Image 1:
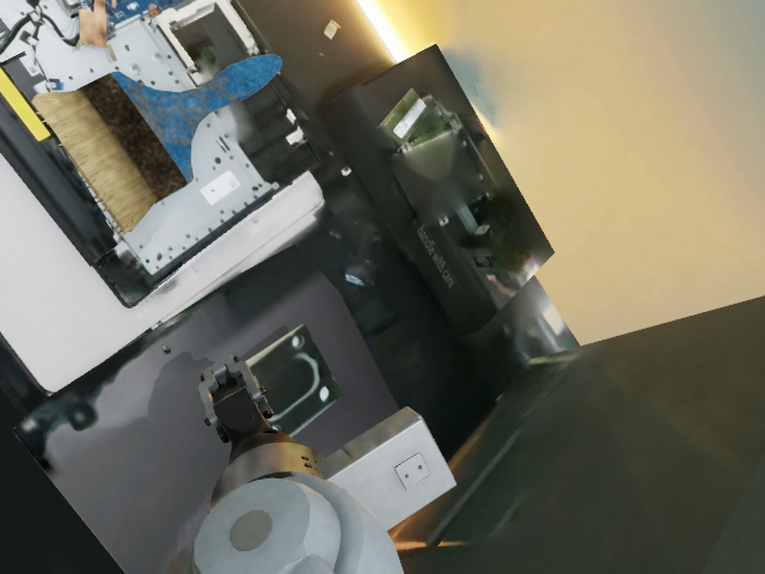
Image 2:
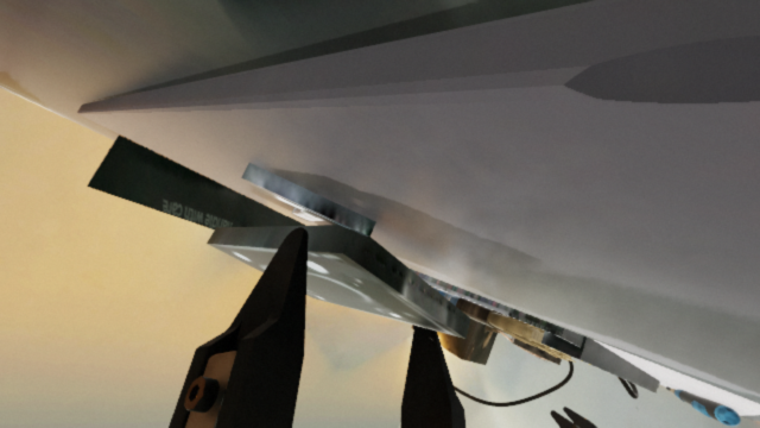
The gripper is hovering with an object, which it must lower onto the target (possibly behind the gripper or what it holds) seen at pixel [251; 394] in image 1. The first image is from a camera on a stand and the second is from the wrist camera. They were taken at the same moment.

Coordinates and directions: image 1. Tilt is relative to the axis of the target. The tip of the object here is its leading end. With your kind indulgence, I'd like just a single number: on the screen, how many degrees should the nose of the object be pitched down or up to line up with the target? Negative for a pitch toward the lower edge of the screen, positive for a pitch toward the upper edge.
-11°
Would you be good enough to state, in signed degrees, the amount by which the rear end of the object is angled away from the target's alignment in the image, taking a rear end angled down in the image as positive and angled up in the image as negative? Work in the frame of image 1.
+11°
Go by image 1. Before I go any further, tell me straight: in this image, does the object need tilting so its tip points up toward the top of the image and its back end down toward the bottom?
No
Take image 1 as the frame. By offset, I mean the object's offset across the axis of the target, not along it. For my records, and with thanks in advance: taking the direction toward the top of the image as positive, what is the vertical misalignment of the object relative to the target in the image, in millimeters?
-6.1 mm
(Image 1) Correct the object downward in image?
No
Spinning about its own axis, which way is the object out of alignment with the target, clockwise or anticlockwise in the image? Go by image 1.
It's out anticlockwise.
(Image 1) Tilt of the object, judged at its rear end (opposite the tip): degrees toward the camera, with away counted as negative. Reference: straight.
8°
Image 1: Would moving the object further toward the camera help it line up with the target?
Yes
